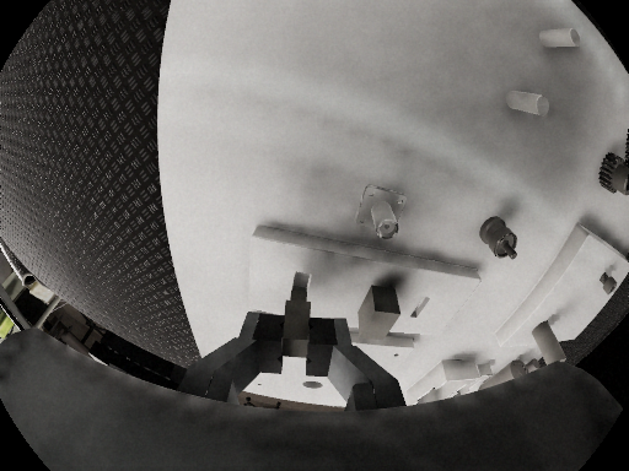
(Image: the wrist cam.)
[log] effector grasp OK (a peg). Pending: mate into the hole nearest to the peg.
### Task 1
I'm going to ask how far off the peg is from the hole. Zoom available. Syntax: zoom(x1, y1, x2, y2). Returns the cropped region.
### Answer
zoom(250, 230, 380, 360)
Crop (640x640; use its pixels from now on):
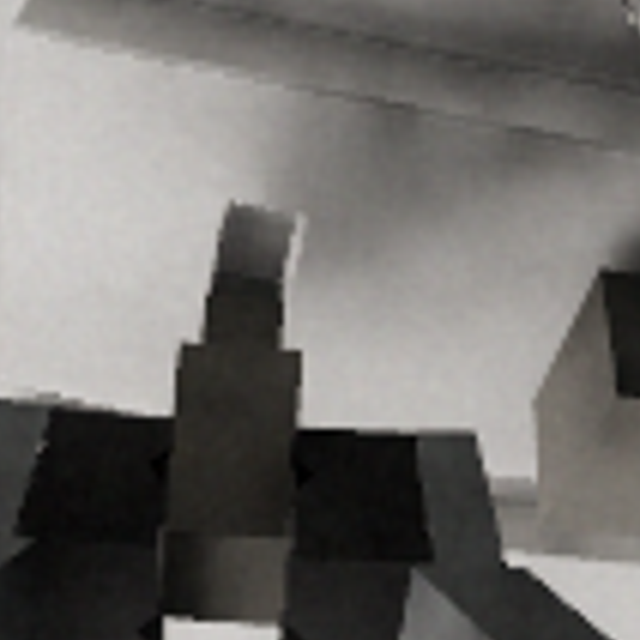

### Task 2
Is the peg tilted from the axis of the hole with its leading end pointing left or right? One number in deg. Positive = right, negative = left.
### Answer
-3

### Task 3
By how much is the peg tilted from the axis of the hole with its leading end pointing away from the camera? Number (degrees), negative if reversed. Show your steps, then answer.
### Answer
If it were straight, the peg would be seen about 51° from end-on
It's seen about 36° from end-on
Its back end leans 51 - 36 = 15° toward the camera, so its leading end points away from the camera
Final answer: 15

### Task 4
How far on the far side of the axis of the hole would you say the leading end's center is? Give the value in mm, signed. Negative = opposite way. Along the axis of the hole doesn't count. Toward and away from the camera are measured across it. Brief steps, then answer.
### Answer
Leading end at (239,381), hole at (250,281)
Gap along the axis ≈ 11.3 mm
Pushed straight in, it lands at (253,293)
Its miss has a component of 11.7 px away from the camera
Scale that way ≈ 7.05 px/mm
Offset = 11.7 / 7.05 = 1.7 mm
Final answer: 1.7
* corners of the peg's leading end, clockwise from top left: (206,294), (283,300), (269,460), (198,454)
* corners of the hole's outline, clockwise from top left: (226,201), (307,217), (272,352), (199,338)
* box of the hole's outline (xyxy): [199, 201, 307, 352]
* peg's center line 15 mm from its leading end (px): (230,489)
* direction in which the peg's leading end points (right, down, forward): [-0.01, -0.33, 0.94]
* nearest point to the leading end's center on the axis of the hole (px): (235,369)
